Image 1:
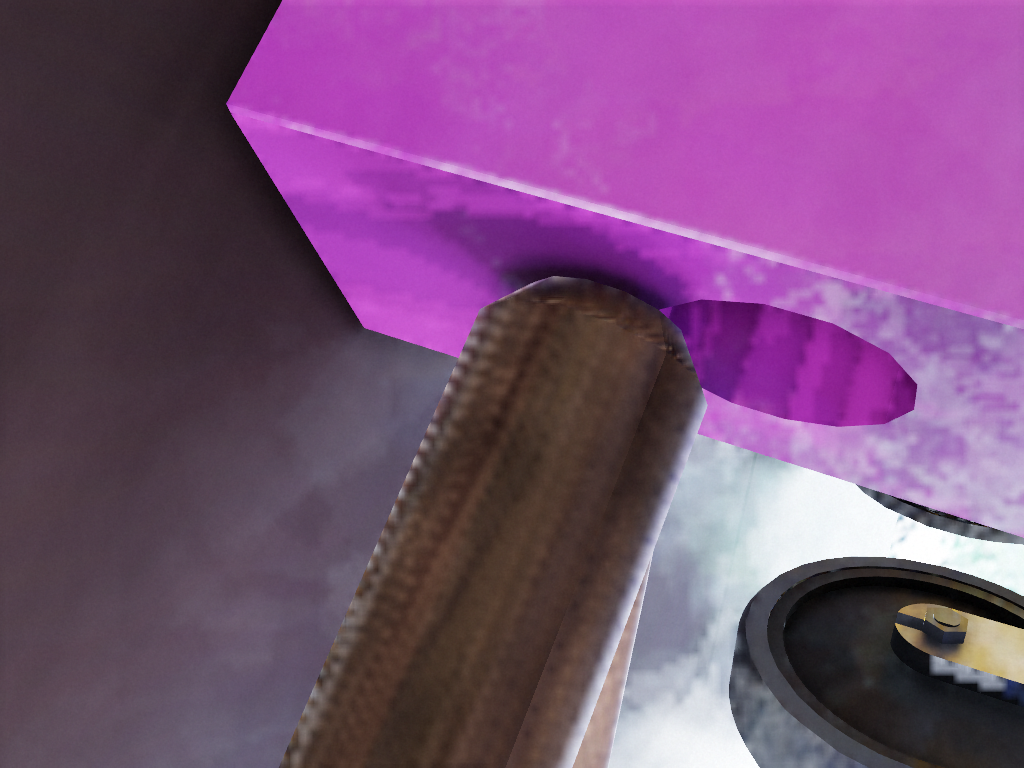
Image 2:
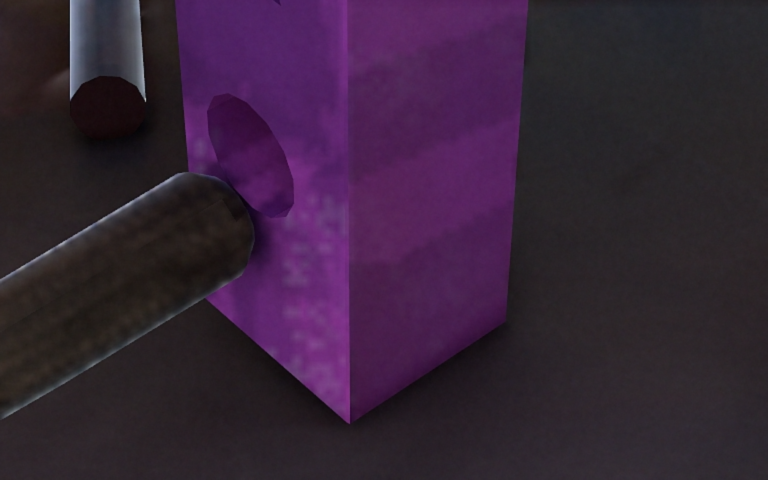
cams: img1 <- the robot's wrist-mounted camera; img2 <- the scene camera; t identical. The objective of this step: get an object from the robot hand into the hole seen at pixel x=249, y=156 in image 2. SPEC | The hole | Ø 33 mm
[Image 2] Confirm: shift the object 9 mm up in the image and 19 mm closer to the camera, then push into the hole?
Yes. It's already straight, so go ahead.
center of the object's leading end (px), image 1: (606, 320)
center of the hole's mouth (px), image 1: (775, 368)
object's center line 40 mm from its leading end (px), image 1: (476, 641)
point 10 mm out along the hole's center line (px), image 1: (752, 443)
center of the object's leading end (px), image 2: (229, 212)
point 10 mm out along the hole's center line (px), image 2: (216, 175)
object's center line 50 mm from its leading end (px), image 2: (59, 314)
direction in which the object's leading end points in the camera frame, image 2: [0.75, -0.48, 0.46]
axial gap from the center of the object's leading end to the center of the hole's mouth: 3 mm
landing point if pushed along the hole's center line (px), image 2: (238, 207)
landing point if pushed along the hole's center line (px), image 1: (614, 300)
